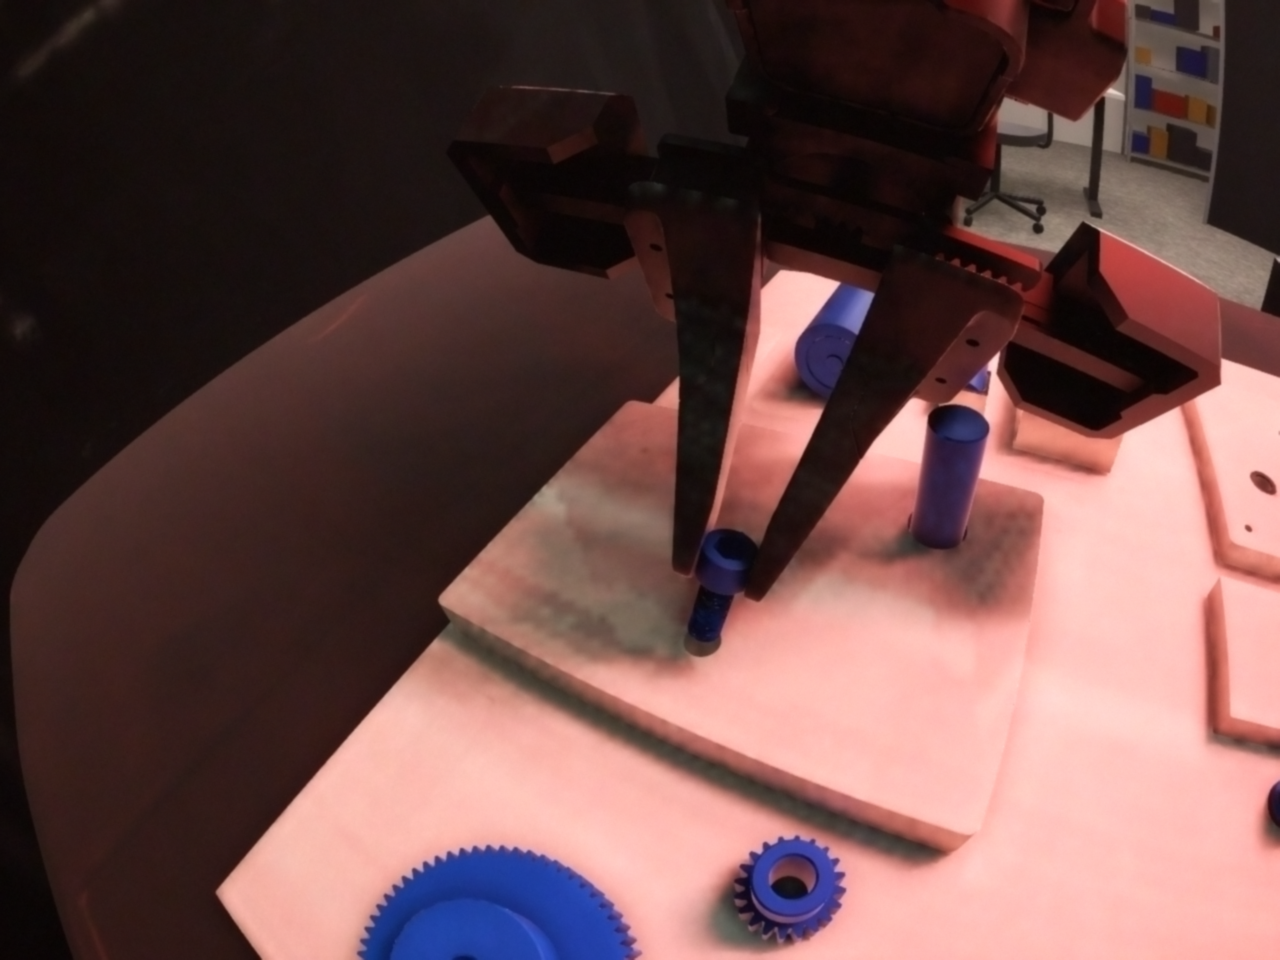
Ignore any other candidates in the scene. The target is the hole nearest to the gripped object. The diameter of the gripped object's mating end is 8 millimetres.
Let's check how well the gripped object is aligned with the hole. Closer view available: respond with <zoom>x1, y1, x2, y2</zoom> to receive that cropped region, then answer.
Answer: <zoom>630, 550, 760, 680</zoom>
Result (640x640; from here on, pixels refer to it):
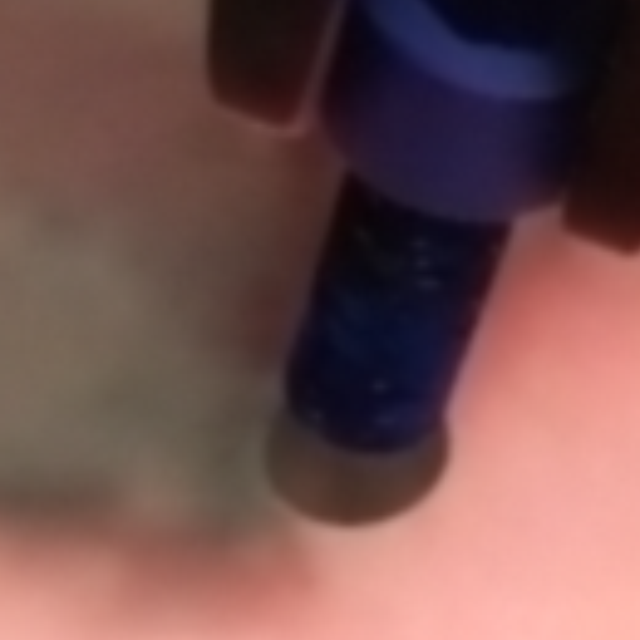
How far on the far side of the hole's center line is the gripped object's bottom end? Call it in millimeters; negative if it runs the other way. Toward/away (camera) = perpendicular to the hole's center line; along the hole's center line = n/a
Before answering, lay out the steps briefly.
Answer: Lower end at (362, 396), hole at (356, 447)
Gap along the axis ≈ 1.8 mm
Pushed straight in, it lands at (366, 416)
Its miss has a component of 28.6 px further from the camera
Scale that way ≈ 16.7 px/mm
Offset = 28.6 / 16.7 = 1.7 mm
So: 1.7
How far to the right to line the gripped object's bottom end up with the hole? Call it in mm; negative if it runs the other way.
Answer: -0.7
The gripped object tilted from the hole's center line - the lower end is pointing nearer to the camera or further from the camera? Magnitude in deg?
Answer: 2 degrees nearer
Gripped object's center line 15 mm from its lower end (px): (430, 193)
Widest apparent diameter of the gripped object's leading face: 166 px
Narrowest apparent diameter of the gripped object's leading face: 126 px
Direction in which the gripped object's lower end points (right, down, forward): [-0.13, 0.78, 0.61]
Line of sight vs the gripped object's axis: 40 degrees
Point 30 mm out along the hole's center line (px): (285, 45)
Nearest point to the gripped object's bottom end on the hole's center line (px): (352, 427)
